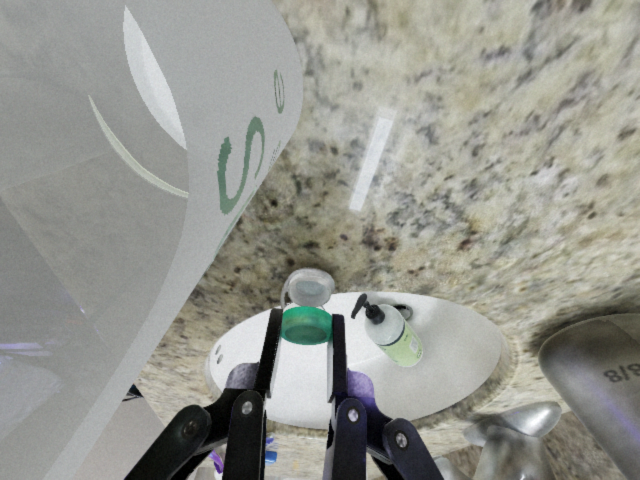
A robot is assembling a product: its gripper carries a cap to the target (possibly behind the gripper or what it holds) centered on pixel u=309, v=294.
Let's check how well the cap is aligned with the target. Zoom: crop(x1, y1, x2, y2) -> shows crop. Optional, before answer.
crop(260, 260, 360, 360)
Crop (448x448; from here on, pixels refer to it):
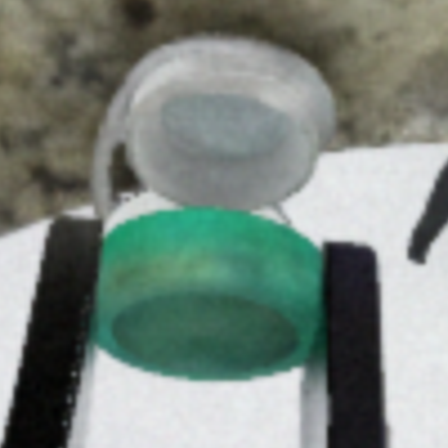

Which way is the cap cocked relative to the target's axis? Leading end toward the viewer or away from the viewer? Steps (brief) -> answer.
If it were straight, the cap would be seen about 57° from end-on
It's seen about 63° from end-on
Its tail end leans 63 - 57 = 6° away from the viewer, so its leading end points toward the viewer
So: toward

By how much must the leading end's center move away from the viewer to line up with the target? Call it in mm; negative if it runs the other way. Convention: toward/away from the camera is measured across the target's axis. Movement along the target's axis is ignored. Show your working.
Leading end at (210, 266), target at (221, 155)
Gap along the axis ≈ 12.4 mm
Pushed straight on, it lands at (218, 189)
Its miss has a component of 33.6 px away from the viewer
Scale that way ≈ 4.59 px/mm
Offset = 33.6 / 4.59 = 7.3 mm
So: -7.3

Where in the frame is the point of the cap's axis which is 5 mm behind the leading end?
(207, 304)

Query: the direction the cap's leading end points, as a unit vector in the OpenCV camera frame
[0.03, -0.68, 0.73]

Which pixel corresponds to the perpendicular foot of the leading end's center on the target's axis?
(214, 233)
